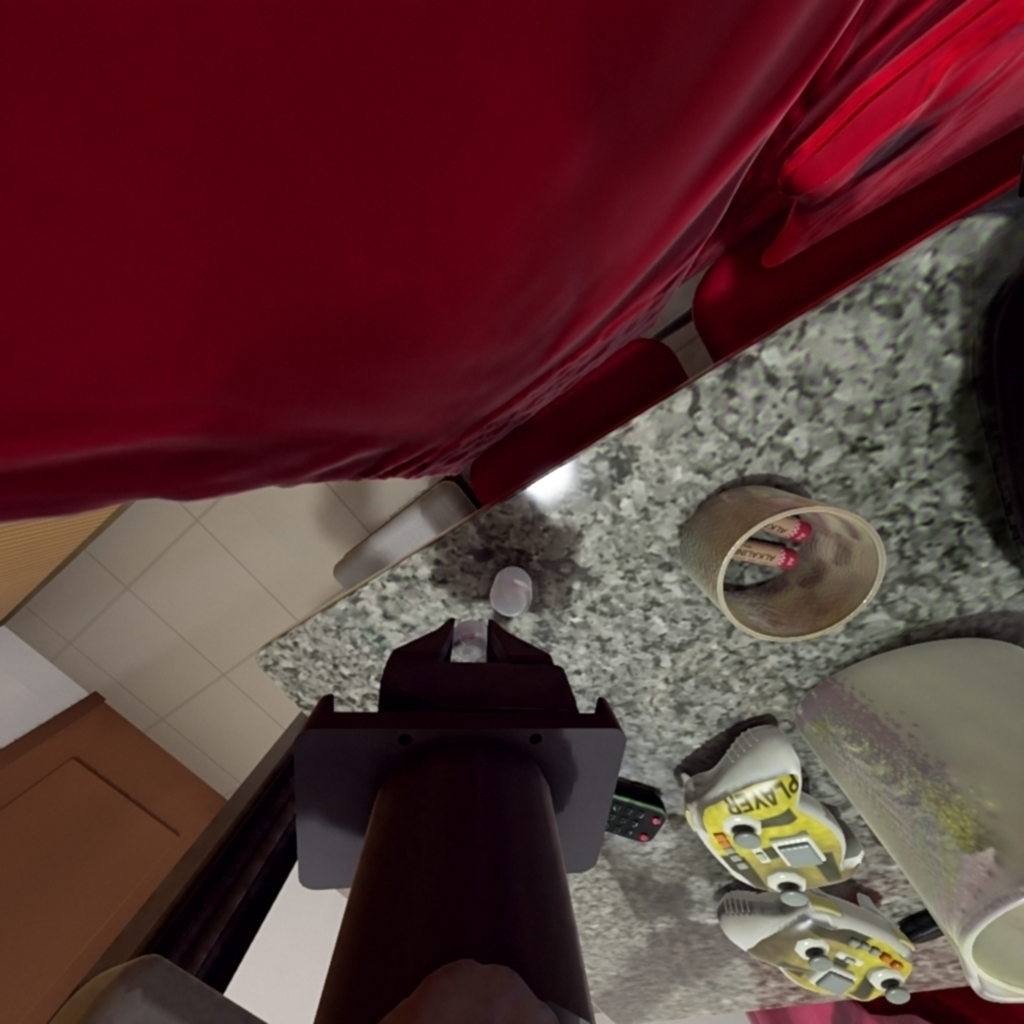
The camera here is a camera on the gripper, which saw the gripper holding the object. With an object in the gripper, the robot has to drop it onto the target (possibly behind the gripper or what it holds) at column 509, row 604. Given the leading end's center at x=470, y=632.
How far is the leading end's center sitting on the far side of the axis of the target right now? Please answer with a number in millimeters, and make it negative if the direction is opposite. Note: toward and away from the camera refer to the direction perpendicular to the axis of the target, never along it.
18.4
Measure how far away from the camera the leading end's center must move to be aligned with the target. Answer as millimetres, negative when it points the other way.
-18.4
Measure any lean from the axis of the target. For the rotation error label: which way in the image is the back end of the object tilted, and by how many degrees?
Right, 12°
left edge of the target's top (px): x=497, y=601
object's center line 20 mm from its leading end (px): x=469, y=657
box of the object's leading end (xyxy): [452, 619, 487, 644]
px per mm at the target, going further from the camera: 1.3
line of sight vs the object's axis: 46°
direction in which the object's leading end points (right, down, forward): [-0.09, -0.42, 0.91]
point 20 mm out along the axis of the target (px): x=506, y=623
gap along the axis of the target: 13.8 mm
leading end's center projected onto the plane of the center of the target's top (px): x=474, y=619
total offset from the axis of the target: 27.9 mm
